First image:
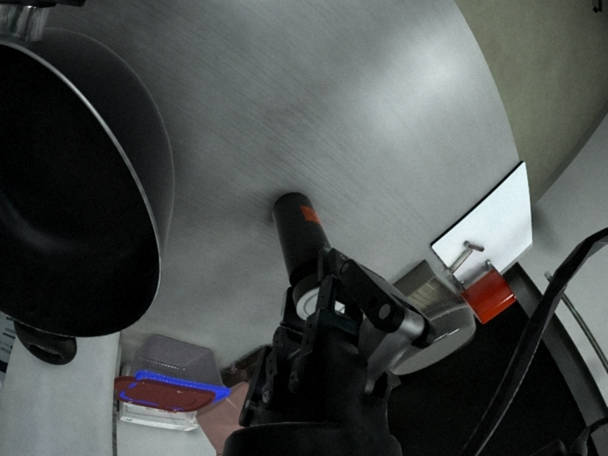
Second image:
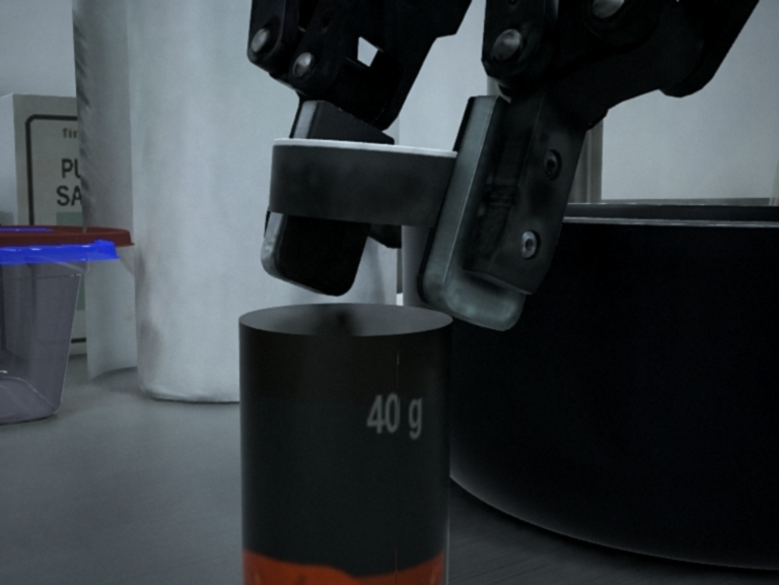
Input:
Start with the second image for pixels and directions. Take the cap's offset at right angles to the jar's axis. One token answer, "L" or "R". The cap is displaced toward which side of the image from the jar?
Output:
R

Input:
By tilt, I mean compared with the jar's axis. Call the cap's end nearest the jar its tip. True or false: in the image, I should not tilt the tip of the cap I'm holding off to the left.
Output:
True
